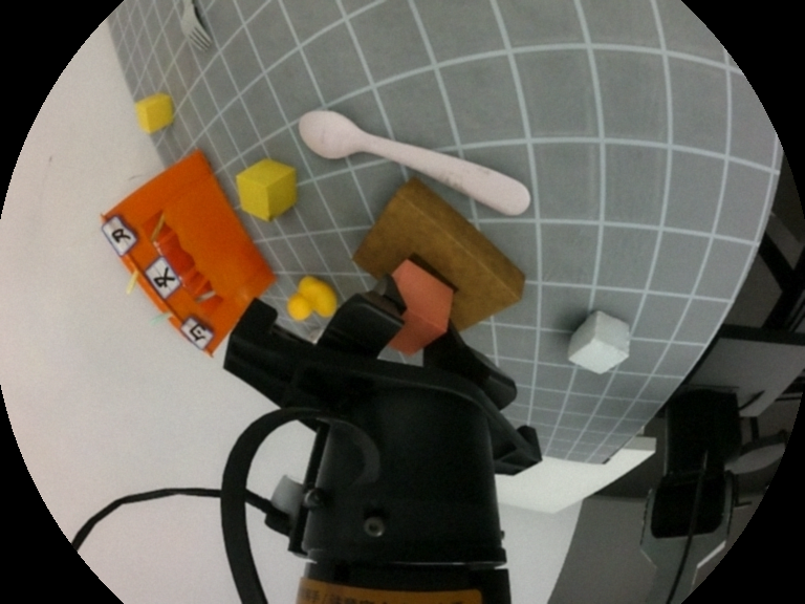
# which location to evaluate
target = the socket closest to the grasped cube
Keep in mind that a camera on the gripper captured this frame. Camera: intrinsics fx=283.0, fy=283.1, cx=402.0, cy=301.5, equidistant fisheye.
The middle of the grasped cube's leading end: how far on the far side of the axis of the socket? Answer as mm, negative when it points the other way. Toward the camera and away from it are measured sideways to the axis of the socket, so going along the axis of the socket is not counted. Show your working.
Leading end at (414, 289), socket at (422, 283)
Gap along the axis ≈ 12.7 mm
Pushed straight in, it lands at (421, 277)
Its miss has a component of 5.6 px to the near side
Scale that way ≈ 0.99 px/mm
Offset = 5.6 / 0.99 = 5.7 mm
Answer: -5.7

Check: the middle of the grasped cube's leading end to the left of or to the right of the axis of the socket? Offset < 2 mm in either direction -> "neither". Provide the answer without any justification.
left

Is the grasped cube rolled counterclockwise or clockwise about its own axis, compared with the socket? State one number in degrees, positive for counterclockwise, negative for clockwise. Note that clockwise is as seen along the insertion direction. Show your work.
Across its leading end, its midline runs from (390, 274) to (436, 304)
Matched to the socket, that would run from (390, 275) to (436, 303)
So it's rolled about 2° clockwise
Answer: -2

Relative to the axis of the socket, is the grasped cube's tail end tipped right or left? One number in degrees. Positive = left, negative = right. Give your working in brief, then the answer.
Leading end at (414, 289)
30 mm back along its center line: (405, 325)
If it were straight, that would be at (393, 324)
The difference has a component of 11.0 px right
At about 1.75 px/mm, that's 11.0 / 1.75 = 6.3 mm
Its tail end leans asin(6.3 / 30) = 12° that way, so its leading end points left
Answer: -12

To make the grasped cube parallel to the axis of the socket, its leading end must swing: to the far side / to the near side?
near side

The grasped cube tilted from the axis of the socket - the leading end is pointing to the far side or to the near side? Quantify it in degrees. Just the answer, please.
far side, 8 deg

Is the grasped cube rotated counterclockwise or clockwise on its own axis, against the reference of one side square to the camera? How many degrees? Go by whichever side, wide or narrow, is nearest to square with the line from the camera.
clockwise, 26 deg
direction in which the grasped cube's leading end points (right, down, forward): [0.19, -0.71, 0.68]
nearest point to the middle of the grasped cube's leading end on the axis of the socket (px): (414, 296)
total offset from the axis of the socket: 6.2 mm
